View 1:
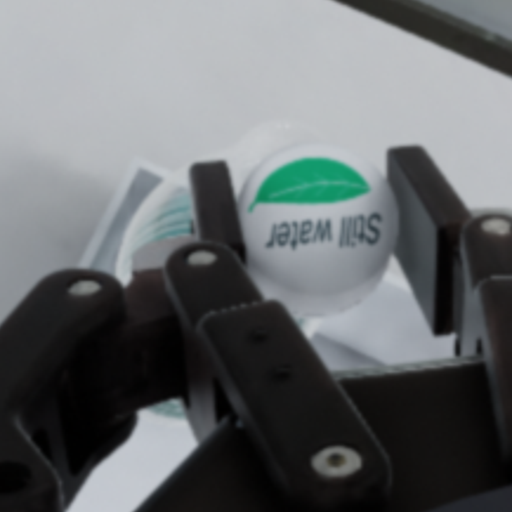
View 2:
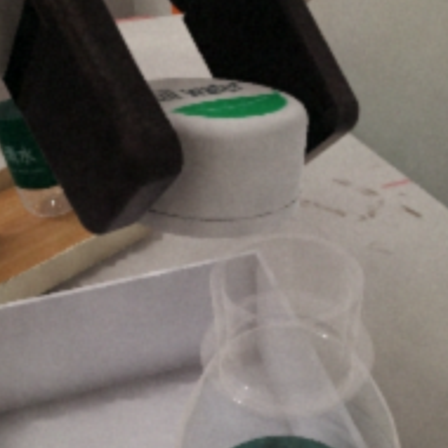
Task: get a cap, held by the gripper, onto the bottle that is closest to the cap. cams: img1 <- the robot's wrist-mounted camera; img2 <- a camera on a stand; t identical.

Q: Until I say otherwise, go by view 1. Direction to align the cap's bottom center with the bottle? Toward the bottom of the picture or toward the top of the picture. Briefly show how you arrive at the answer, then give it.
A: Bottom at x=310, y=241, bottle at x=289, y=171
Gap along the axis ≈ 8.2 mm
Pushed straight on, it lands at x=300, y=253
Its miss has a component of 81.8 px toward the bottom of the picture
Scale that way ≈ 4.43 px/mm
Offset = 81.8 / 4.43 = 18.5 mm
Answer: up

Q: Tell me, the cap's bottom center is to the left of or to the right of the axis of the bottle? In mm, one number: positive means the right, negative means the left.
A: 1.5
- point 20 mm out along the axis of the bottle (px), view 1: x=312, y=134
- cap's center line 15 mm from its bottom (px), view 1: x=318, y=216
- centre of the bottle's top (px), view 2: x=286, y=274
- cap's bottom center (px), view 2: x=206, y=195
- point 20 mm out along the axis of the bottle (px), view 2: x=286, y=160
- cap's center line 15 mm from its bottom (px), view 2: x=209, y=106
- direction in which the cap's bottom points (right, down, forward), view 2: [-0.07, 0.81, 0.58]
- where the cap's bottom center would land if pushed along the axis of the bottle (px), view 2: x=210, y=234
